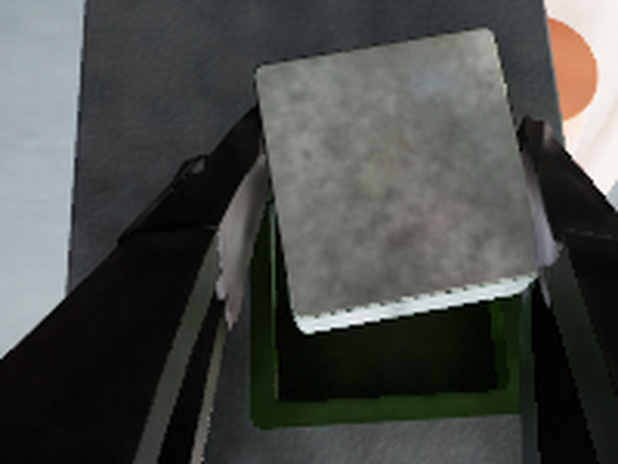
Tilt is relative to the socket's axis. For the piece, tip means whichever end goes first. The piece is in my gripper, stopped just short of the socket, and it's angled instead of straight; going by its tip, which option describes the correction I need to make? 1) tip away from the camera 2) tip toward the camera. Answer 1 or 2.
2
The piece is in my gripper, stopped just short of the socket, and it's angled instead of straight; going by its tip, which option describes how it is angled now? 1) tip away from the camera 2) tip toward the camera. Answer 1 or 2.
1
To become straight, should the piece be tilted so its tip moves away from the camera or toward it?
It should be tilted so its tip moves toward the camera.
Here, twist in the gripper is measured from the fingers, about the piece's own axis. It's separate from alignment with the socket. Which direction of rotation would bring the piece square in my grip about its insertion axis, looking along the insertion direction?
Clockwise
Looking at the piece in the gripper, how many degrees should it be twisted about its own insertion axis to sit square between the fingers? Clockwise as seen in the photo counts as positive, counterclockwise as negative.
14°
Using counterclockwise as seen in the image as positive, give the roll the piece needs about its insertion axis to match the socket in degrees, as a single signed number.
-7
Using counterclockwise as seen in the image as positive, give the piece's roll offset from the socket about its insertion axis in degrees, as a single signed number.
7
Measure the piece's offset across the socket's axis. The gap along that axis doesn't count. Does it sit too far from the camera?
Yes.
